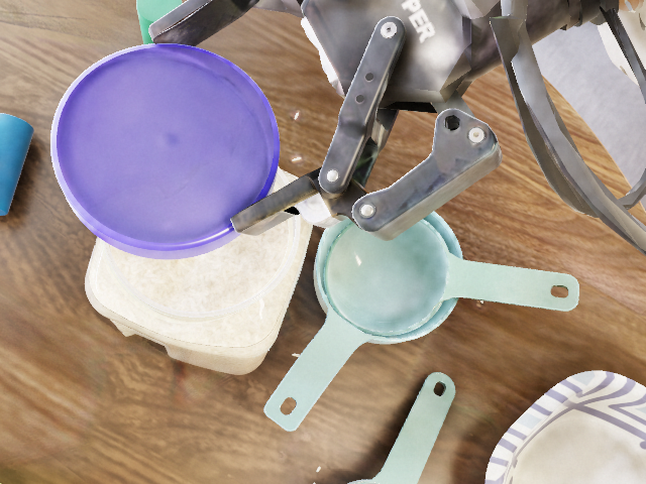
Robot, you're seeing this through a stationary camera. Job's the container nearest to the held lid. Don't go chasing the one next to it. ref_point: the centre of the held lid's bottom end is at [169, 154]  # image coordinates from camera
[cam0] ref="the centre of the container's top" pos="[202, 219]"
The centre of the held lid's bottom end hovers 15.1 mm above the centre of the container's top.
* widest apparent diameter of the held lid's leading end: 222 px
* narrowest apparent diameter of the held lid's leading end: 200 px
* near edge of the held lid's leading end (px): [186, 258]
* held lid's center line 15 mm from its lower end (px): [167, 140]
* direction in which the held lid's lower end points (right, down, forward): [-0.15, 0.27, 0.95]
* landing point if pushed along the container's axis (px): [172, 167]
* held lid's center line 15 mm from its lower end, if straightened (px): [166, 140]
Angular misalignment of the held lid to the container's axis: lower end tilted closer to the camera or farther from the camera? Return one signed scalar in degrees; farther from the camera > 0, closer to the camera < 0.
-0.2
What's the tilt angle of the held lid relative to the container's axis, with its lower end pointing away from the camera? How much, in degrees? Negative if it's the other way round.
-0.2
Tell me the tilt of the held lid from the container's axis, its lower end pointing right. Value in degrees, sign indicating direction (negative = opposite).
-1.1
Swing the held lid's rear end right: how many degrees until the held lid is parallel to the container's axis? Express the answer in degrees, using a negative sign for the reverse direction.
-1.1
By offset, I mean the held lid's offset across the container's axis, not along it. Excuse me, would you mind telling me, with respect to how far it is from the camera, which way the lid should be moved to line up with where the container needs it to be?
Nearer the camera
